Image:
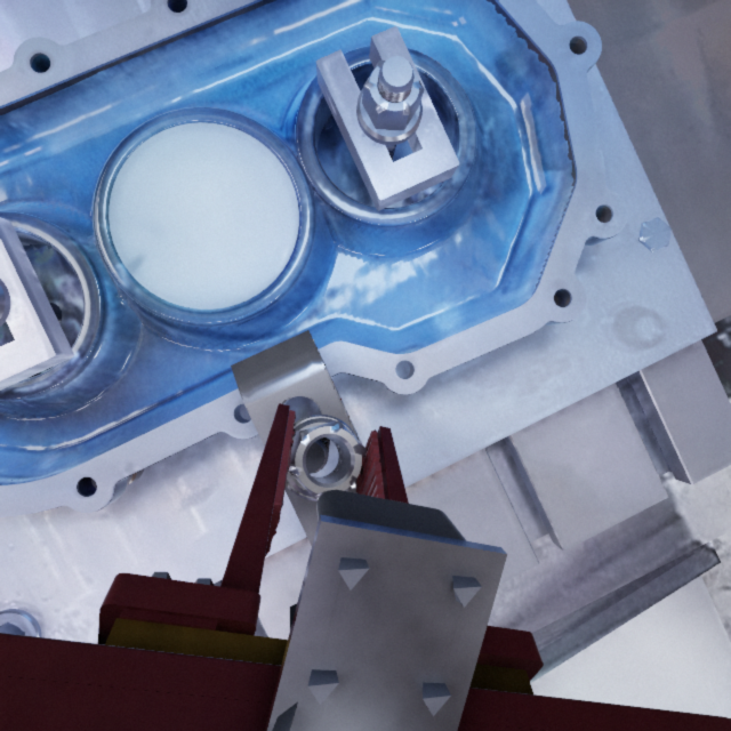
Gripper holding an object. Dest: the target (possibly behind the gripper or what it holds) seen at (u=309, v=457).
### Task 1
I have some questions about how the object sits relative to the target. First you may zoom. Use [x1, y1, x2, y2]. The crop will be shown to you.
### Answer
[270, 400, 410, 540]
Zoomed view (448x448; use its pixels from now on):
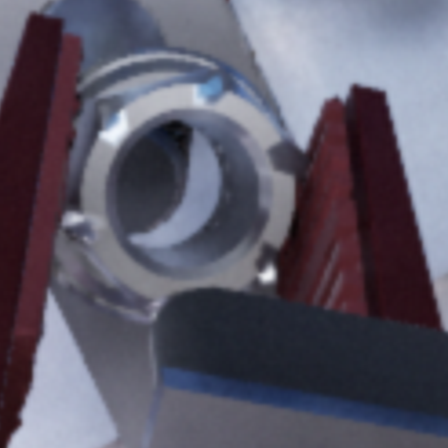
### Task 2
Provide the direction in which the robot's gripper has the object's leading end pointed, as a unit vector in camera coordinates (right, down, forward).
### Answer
[-0.23, 0.14, 0.96]
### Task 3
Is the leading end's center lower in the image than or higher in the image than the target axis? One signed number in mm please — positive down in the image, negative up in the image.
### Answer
-2.2
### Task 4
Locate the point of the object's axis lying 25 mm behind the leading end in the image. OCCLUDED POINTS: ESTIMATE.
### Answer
(189, 193)
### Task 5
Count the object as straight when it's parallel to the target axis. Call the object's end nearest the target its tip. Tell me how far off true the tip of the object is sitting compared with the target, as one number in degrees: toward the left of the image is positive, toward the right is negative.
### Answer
9.8°
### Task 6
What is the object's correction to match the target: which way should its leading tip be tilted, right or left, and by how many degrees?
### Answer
Right, 9.8 degrees
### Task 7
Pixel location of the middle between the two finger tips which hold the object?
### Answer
(185, 134)
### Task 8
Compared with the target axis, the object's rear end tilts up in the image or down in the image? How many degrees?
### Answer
up, 8.0 deg
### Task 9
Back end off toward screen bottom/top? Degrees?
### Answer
Toward screen top, 8.0°
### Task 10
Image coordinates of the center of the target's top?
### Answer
(127, 182)
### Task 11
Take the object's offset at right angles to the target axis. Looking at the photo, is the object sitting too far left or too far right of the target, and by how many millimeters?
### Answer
Too far right, 4.2 mm
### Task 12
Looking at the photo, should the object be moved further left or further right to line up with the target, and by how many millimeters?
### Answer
Further left, 4.2 mm
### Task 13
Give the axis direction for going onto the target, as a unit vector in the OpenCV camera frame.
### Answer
[-0.06, 0.00, 1.00]
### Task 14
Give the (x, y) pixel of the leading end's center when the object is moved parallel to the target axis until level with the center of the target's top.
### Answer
(161, 165)
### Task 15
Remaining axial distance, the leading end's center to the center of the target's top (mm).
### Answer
Unclear from nearly end-on: probably 8 to 28 mm. A look from the side would help.
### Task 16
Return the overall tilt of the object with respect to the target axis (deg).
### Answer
12.7 deg
